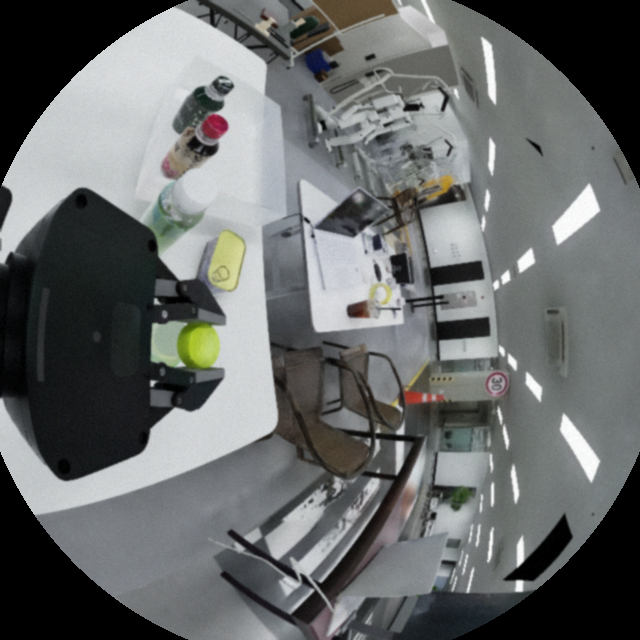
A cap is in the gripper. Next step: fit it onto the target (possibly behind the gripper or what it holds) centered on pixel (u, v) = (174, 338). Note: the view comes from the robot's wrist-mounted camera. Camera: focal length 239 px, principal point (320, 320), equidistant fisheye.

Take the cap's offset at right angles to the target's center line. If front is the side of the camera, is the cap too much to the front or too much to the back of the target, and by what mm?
Too much to the back, 8 mm.
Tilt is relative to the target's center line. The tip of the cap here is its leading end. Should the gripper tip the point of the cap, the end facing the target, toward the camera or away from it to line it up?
Away from it
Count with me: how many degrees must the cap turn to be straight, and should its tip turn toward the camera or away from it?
15 degrees, away from the camera.
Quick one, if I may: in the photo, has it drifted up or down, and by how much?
Down, 6 mm
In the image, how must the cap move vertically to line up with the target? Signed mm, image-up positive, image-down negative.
+6 mm
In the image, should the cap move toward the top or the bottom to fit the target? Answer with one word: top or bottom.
top
